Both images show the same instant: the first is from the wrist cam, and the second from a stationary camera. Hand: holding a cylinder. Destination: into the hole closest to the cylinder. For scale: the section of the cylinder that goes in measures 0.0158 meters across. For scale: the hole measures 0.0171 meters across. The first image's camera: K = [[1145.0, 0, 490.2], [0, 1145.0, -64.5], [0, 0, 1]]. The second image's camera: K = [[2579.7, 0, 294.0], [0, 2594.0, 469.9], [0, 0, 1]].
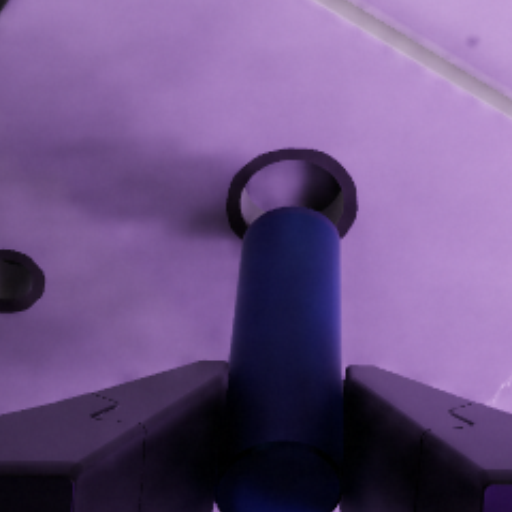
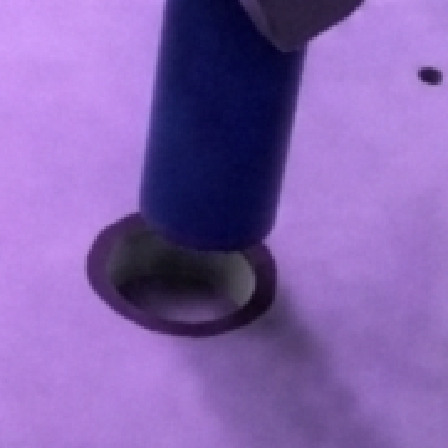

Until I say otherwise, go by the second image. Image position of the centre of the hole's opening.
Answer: (182, 271)
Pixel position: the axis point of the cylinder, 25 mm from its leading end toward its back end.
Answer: (236, 28)
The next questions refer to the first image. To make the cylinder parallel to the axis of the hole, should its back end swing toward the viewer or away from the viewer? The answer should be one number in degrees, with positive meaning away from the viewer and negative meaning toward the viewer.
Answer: -1
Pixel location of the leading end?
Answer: (291, 245)
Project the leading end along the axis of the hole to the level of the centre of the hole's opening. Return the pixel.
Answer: (293, 217)
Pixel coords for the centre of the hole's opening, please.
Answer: (292, 204)
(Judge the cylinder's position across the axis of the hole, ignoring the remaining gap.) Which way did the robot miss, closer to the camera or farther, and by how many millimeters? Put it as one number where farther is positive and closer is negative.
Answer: +2.6 mm
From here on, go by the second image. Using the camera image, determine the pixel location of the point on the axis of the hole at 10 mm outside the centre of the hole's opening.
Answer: (192, 203)
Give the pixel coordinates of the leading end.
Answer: (206, 210)
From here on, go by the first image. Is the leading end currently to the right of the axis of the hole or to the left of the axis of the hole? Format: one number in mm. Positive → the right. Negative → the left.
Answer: 0.3
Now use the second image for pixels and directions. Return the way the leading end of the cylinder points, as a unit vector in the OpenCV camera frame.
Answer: [-0.15, 0.70, 0.70]
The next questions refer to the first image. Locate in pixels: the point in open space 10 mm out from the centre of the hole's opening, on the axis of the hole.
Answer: (290, 240)
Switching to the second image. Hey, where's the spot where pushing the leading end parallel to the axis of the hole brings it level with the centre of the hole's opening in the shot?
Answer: (198, 261)
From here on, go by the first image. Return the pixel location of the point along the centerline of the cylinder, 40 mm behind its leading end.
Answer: (282, 436)
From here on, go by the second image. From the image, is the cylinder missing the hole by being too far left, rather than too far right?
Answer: No
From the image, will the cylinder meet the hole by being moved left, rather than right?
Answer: Yes
